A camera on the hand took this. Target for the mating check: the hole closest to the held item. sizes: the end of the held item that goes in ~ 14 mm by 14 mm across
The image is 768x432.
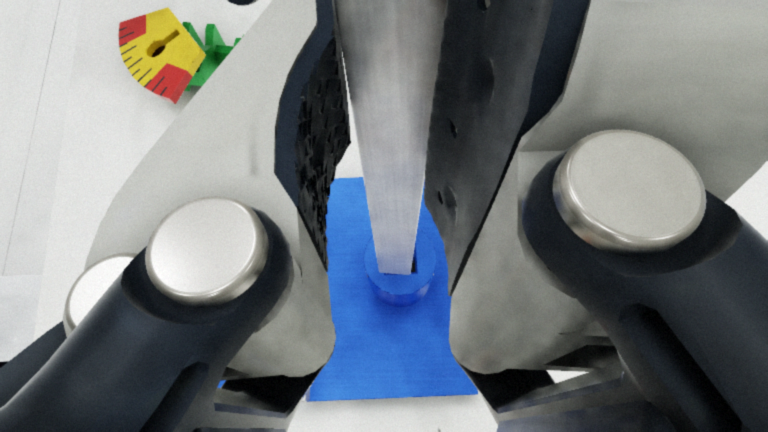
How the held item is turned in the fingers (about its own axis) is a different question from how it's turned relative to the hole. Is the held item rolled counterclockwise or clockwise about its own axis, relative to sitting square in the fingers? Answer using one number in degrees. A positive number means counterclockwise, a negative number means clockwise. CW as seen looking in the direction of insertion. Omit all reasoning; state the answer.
-6
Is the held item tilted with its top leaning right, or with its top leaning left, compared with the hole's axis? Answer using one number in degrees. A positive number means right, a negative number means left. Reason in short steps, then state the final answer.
Bottom at (395, 258)
50 mm back along its center line: (395, 220)
If it were straight, that would be at (395, 220)
The difference has a component of 0.4 px right
At about 2.98 px/mm, that's 0.4 / 2.98 = 0.1 mm
Its top leans asin(0.1 / 50) = 0° that way
Answer: 0
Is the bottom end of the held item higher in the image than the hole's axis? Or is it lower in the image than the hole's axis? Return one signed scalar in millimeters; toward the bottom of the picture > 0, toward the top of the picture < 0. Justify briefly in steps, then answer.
Bottom at (395, 258), hole at (400, 258)
Gap along the axis ≈ 18.2 mm
Pushed straight in, it lands at (395, 268)
Its miss has a component of 10.1 px toward the bottom of the picture
Scale that way ≈ 2.0 px/mm
Offset = 10.1 / 2.0 = 5.0 mm
Answer: 5.0
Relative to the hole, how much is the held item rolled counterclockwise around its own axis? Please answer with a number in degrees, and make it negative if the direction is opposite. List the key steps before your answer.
Across its bottom, its midline runs from (380, 257) to (411, 259)
Matched to the hole, that would run from (380, 259) to (411, 258)
So it's rolled about 7° clockwise
Answer: -7
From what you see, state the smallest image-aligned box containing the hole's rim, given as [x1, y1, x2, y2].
[384, 242, 416, 274]
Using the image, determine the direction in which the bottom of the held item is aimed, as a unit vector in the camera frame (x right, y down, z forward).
[0.03, 0.35, 0.94]
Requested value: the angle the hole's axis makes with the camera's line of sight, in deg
15°
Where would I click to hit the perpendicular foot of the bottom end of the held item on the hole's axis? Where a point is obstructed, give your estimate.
(400, 247)
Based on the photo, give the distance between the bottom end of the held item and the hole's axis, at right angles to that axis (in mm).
5.5 mm
